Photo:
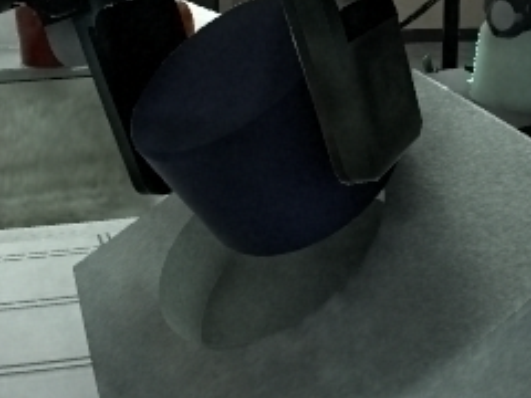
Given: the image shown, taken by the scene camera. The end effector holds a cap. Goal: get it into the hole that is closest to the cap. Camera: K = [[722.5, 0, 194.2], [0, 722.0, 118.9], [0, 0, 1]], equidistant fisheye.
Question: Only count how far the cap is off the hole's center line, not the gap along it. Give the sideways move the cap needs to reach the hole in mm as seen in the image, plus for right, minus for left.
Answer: -13.4 mm
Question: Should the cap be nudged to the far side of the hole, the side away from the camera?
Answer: No
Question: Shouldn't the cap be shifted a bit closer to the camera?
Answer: Yes
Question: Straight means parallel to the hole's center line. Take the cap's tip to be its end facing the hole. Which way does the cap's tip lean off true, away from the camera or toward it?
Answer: Away
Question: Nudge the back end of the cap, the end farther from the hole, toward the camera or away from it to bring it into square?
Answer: Away from it
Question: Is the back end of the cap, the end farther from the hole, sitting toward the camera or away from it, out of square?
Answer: Toward the camera
